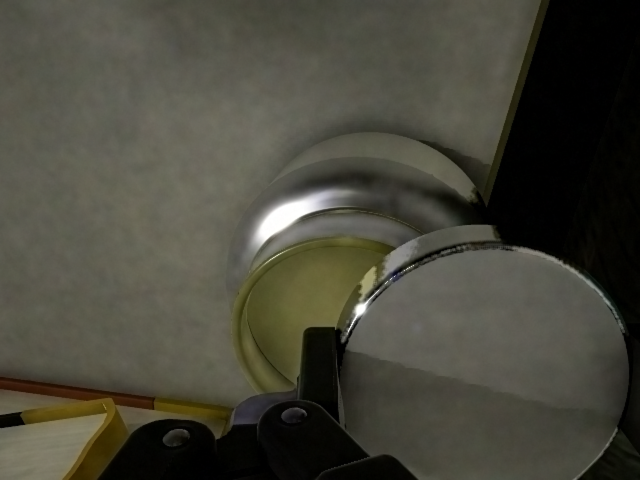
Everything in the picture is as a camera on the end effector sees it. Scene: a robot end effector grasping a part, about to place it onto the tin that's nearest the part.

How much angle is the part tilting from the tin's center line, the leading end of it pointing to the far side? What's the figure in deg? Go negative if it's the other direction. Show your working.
Leading end at (471, 359)
10 mm back along its center line: (479, 379)
If it were straight, that would be at (471, 386)
The difference has a component of 7.3 px to the near side
At about 3.77 px/mm, that's 7.3 / 3.77 = 1.9 mm
Its rear end leans asin(1.9 / 10) = 11° that way, so its leading end points to the far side
Answer: 11
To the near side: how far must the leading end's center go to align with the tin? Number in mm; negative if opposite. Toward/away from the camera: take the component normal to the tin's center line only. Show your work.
Leading end at (471, 359), tin at (347, 347)
Gap along the axis ≈ 9.5 mm
Pushed straight on, it lands at (471, 335)
Its miss has a component of 28.4 px to the near side
Scale that way ≈ 3.39 px/mm
Offset = 28.4 / 3.39 = 8.4 mm
Answer: -8.4
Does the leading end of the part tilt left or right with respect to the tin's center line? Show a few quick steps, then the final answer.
Leading end at (471, 359)
10 mm back along its center line: (479, 379)
If it were straight, that would be at (471, 386)
The difference has a component of 7.0 px right
At about 4.75 px/mm, that's 7.0 / 4.75 = 1.5 mm
Its rear end leans asin(1.5 / 10) = 9° that way, so its leading end points left
Answer: Left
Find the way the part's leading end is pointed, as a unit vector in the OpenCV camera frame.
[0.02, -0.27, 0.96]
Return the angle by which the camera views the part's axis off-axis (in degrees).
27°
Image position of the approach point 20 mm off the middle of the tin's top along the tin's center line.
(335, 398)
